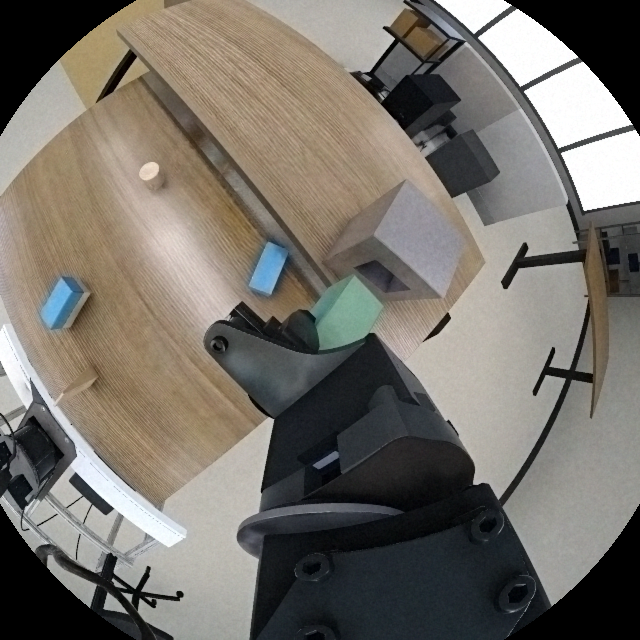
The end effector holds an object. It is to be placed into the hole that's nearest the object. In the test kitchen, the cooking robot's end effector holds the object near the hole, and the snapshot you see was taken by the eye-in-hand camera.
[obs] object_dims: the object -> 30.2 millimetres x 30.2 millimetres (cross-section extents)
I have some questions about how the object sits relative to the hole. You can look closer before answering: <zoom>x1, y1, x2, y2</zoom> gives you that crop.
<zoom>290, 210, 460, 380</zoom>
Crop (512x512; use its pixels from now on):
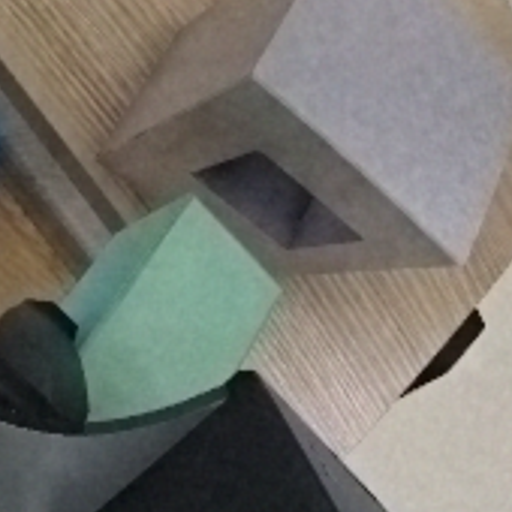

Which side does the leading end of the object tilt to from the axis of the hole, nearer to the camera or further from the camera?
Further

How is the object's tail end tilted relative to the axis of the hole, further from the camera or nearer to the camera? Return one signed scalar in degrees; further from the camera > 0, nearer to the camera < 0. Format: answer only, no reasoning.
-19

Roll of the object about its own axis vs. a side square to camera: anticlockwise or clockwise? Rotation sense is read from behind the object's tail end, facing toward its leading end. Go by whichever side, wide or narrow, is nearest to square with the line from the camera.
Clockwise

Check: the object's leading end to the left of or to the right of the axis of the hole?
Left

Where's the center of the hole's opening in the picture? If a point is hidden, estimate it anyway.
[274, 205]

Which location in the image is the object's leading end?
[198, 258]

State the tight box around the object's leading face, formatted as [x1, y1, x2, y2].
[116, 187, 287, 317]

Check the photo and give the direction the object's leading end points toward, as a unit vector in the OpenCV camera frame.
[0.52, -0.72, 0.46]

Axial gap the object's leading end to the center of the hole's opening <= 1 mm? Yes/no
No

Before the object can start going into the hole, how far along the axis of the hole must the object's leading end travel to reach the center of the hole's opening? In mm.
20.3 mm

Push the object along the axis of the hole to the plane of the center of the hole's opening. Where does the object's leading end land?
[240, 185]
